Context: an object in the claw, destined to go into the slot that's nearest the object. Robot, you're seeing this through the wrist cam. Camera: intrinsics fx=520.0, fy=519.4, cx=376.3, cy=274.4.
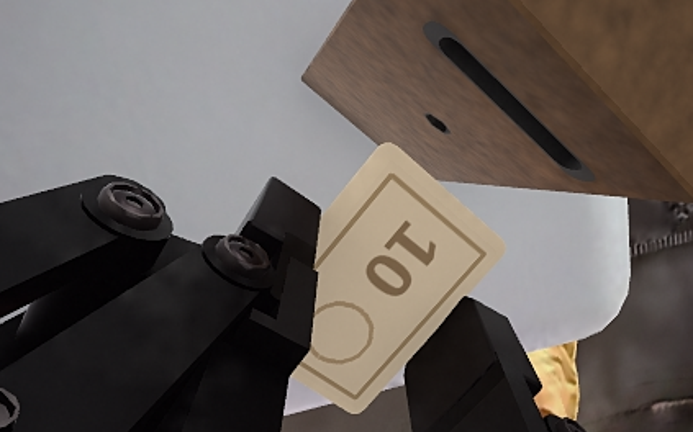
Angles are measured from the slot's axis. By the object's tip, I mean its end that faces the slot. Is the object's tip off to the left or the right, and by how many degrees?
The right, 4°
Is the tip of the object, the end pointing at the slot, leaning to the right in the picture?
Yes
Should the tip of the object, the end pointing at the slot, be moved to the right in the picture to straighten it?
No
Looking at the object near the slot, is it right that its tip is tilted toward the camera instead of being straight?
Yes
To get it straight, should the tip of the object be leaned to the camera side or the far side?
Lean it 8° to the far side.
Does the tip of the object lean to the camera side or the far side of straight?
It leans to the camera side, by 8°.
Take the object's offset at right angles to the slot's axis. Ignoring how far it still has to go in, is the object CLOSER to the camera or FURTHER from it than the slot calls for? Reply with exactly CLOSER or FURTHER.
FURTHER
